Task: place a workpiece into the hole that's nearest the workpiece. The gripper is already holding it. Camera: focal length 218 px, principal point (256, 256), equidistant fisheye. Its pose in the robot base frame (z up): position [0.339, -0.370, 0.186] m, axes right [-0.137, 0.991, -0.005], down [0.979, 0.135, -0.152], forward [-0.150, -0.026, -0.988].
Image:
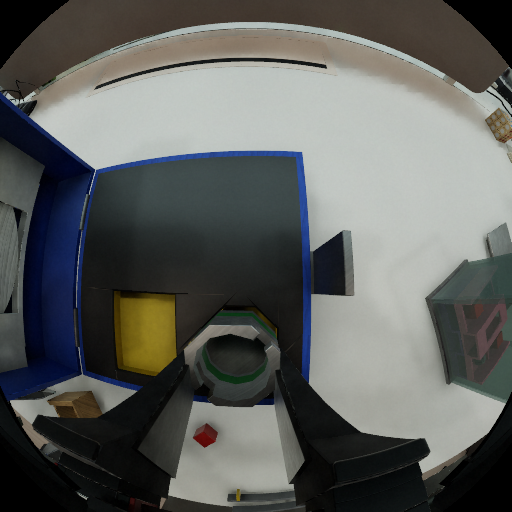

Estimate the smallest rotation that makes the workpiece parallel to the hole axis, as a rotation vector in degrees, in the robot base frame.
[1, -6, 0]
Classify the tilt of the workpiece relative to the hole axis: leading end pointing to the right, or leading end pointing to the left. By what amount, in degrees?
left, 2°
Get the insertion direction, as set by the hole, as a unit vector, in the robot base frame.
[0.00, 0.00, -1.00]
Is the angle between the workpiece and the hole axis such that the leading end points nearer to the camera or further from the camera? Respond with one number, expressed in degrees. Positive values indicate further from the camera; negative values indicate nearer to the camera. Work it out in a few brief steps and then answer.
If it were straight, the workpiece would be seen about 16° from end-on
It's seen about 22° from end-on
Its rear end leans 22 - 16 = 6° further from the camera, so its leading end points nearer to the camera
Answer: -6
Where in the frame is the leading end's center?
(237, 346)
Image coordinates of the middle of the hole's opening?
(239, 343)
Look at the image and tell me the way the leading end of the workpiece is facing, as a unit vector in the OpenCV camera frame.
[0.00, 0.04, 1.00]
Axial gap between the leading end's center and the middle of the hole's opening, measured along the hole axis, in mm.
6.0 mm
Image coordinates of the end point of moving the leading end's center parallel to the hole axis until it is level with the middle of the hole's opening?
(238, 343)
